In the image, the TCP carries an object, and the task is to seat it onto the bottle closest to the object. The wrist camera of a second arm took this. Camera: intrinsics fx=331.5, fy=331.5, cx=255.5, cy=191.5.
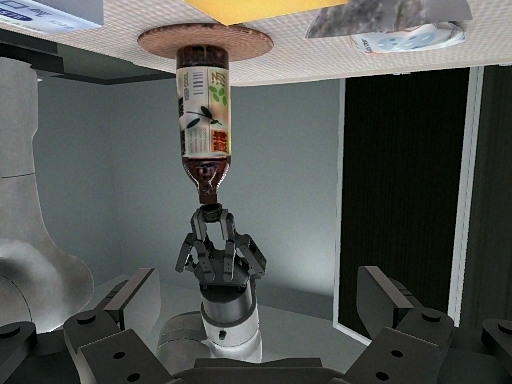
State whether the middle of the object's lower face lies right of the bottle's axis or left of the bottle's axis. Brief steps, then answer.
Leading end at (210, 207), bottle at (208, 202)
Gap along the axis ≈ 6.6 mm
Pushed straight on, it lands at (210, 202)
Its miss has a component of 2.5 px right
Scale that way ≈ 0.78 px/mm
Offset = 2.5 / 0.78 = 3.2 mm
Final answer: right

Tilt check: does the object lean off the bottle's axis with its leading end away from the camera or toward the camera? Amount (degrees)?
toward, 12°
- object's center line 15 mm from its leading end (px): (212, 217)
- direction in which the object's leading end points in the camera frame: [-0.07, -0.92, -0.38]
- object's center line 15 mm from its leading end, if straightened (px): (211, 218)
